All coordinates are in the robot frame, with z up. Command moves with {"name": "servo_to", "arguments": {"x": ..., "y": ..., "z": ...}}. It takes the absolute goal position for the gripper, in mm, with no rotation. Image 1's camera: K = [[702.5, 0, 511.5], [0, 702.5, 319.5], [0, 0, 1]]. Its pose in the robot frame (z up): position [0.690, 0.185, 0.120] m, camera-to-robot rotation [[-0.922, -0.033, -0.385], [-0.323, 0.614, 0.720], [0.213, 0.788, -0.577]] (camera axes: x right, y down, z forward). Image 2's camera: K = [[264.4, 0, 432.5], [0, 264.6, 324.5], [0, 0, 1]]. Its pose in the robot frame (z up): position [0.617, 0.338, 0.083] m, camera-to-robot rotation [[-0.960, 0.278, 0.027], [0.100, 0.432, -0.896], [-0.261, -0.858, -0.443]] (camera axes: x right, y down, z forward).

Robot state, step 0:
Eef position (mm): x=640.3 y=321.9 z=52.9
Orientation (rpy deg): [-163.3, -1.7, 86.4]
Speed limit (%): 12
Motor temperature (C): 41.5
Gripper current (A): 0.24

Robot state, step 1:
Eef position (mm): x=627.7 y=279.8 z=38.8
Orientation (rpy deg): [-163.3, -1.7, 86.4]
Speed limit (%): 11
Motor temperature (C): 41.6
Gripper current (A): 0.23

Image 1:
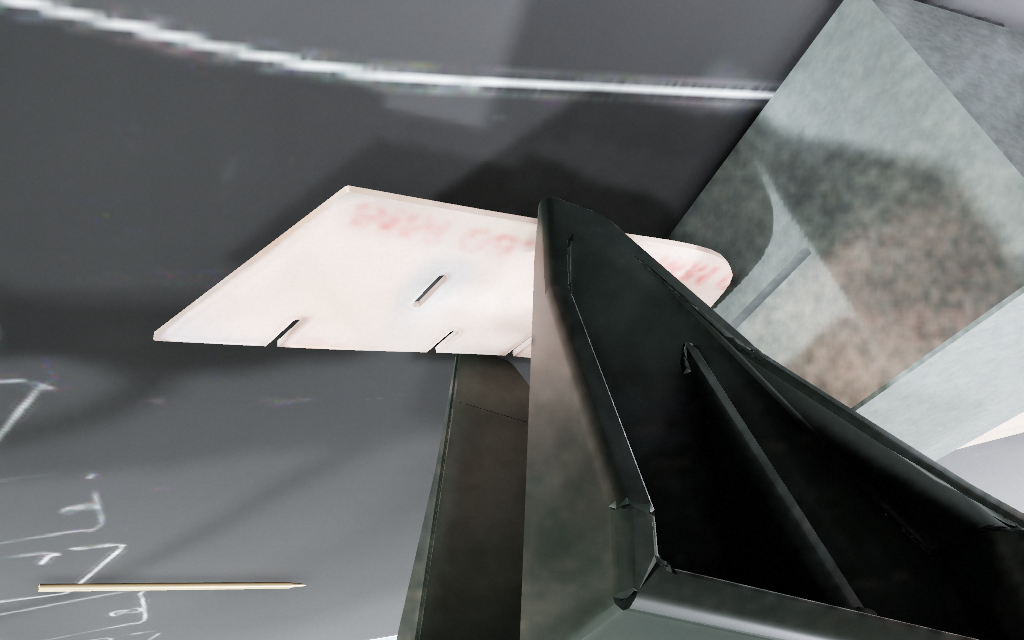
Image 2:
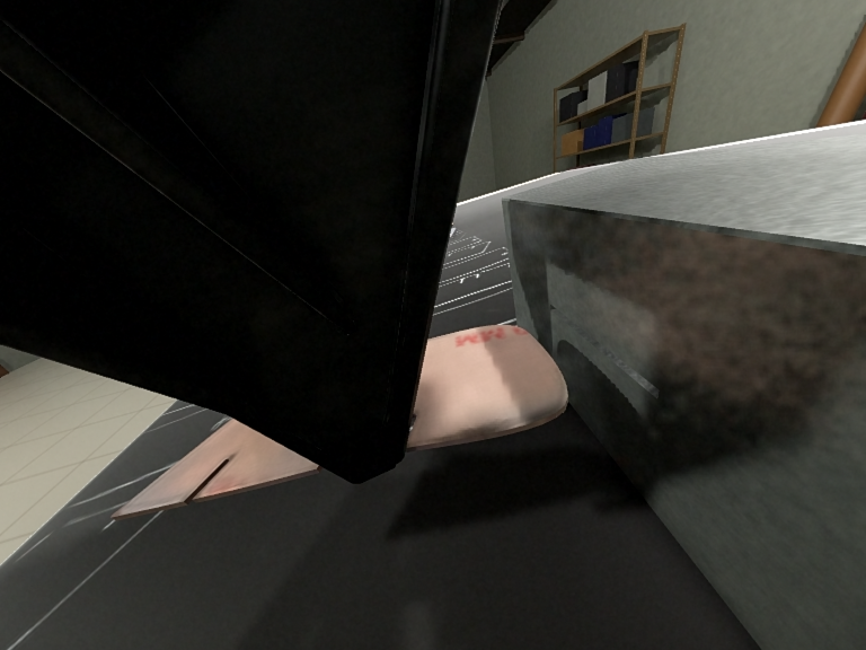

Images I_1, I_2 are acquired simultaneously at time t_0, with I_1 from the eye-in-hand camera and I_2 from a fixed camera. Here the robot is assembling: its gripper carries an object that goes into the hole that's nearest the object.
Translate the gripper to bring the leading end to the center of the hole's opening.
{"name": "servo_to", "arguments": {"x": 615.1, "y": 279.2, "z": 38.1}}
